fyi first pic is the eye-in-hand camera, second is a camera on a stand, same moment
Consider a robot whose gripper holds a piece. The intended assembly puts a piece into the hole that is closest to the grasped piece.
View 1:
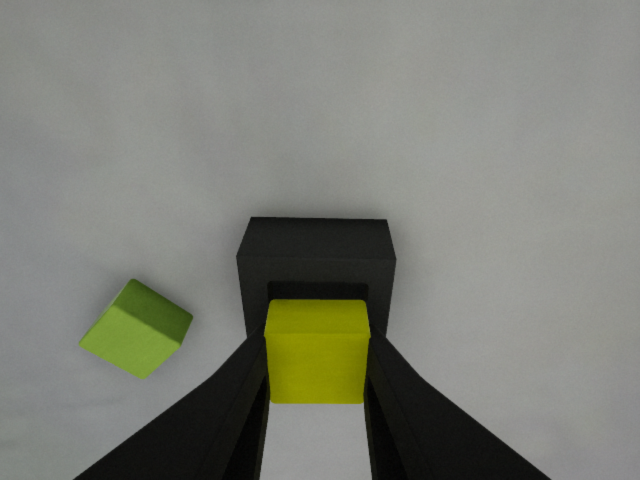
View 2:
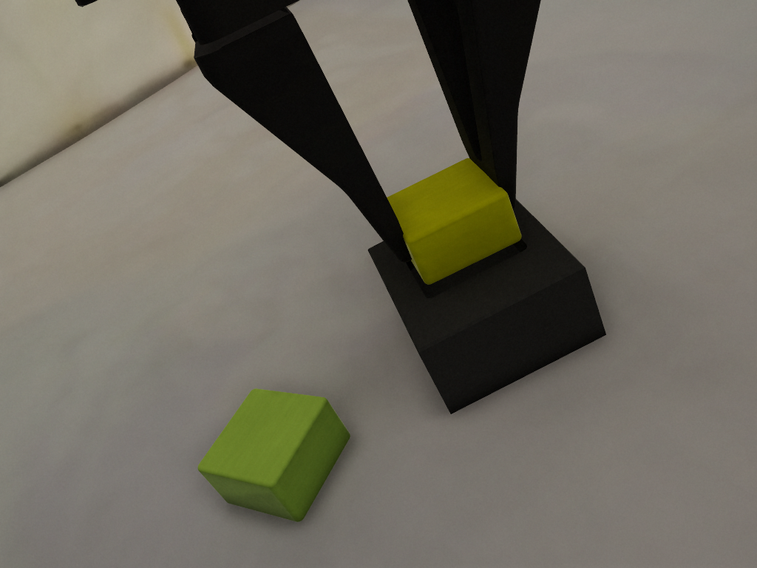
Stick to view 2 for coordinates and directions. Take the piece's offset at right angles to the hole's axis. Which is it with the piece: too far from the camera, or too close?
Too close to the camera, 2.2 mm.
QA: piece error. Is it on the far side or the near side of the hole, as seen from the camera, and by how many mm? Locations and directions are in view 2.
Near side, 2.2 mm
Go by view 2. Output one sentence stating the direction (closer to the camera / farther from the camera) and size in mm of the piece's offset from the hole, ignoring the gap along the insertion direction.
The piece is 2.2 mm closer to the camera.
